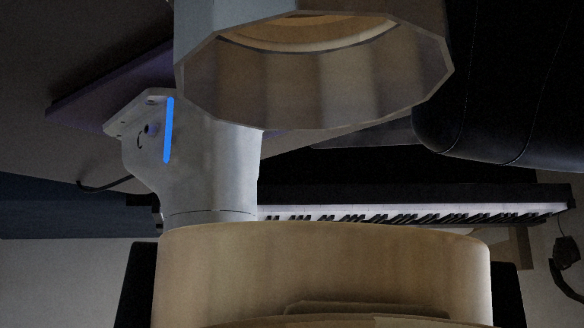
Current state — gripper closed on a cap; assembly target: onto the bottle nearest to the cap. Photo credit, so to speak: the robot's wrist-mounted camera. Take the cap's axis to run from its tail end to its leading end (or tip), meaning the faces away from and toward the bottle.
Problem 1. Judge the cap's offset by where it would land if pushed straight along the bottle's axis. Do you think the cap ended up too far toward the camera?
No
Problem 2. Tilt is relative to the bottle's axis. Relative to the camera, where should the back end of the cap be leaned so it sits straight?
Toward the camera
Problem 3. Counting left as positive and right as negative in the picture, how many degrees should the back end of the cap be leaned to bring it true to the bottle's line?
-4.6°
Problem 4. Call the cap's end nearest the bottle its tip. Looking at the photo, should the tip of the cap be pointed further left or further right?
It should be pointed further left.
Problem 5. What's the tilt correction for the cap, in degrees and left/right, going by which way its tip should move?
4.6° left
